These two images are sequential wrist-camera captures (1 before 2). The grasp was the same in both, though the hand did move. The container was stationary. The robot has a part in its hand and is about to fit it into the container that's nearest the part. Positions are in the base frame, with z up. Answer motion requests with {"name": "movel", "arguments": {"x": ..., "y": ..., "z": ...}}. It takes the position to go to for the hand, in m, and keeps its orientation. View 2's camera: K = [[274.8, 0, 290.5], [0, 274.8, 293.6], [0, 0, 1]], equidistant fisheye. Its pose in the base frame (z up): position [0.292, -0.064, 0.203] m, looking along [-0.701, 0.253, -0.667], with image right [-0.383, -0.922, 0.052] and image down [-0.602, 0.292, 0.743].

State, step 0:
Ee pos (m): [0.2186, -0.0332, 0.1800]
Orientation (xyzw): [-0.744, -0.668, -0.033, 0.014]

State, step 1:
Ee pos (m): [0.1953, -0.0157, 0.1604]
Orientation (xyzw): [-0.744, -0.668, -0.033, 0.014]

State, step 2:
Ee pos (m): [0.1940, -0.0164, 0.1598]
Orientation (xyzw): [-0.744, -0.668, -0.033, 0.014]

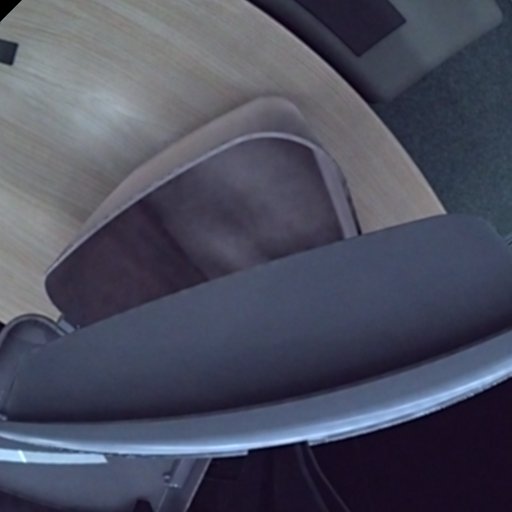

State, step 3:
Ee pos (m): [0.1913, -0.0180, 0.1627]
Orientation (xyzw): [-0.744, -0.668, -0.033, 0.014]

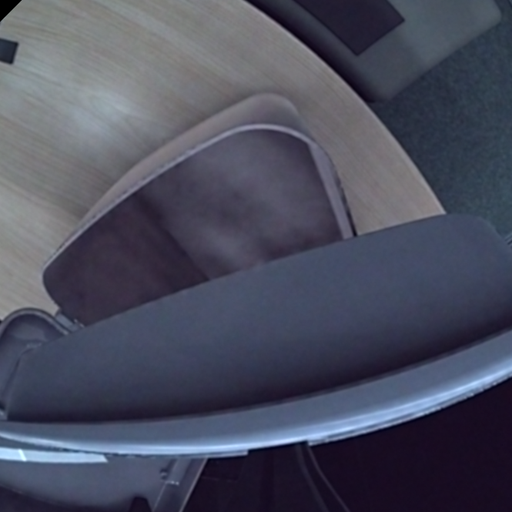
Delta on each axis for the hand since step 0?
[-0.0273, 0.0152, -0.0173]
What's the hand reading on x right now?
0.1913
